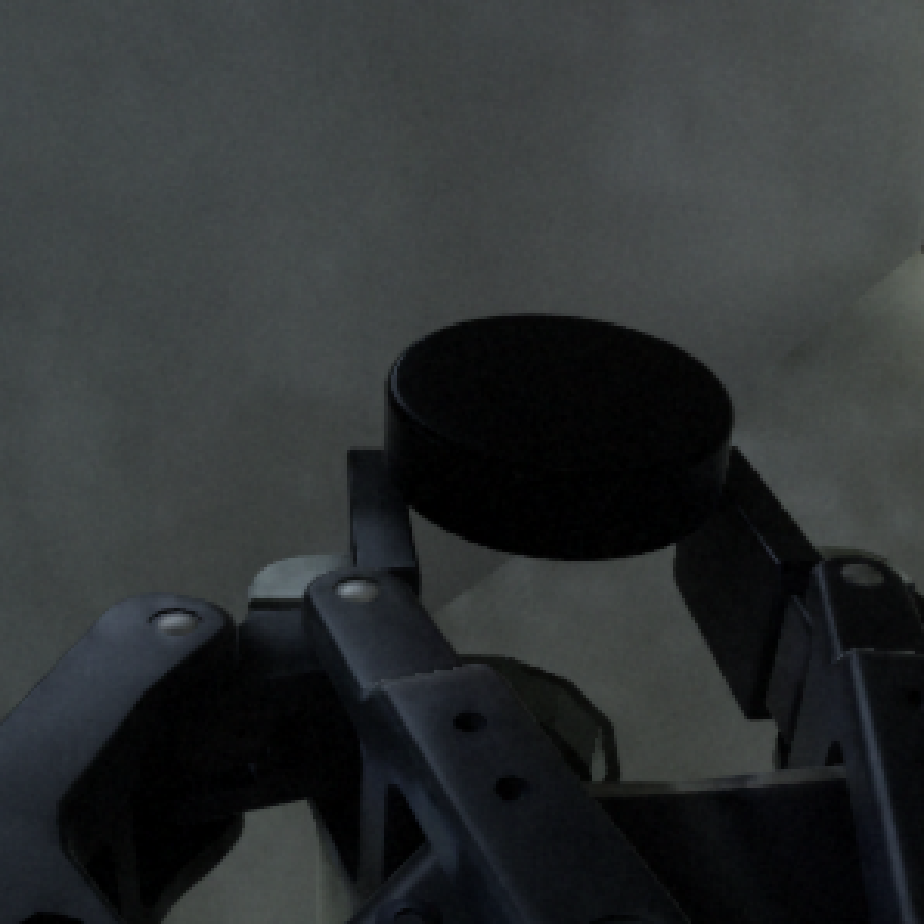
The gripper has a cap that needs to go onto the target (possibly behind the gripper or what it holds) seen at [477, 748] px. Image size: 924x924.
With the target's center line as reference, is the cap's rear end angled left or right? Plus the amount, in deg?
0°
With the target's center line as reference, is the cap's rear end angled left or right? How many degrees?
0°
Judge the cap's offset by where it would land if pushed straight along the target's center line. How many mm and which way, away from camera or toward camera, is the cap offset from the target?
22 mm away from the camera.
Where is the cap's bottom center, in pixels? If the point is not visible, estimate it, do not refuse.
[554, 463]
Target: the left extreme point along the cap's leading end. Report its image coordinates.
[384, 447]
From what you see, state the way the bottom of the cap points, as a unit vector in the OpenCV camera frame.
[0.02, 0.87, 0.49]
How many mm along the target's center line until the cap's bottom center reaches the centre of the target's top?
32 mm
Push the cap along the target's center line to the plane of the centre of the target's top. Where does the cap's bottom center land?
[532, 648]
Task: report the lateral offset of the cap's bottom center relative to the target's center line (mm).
23 mm
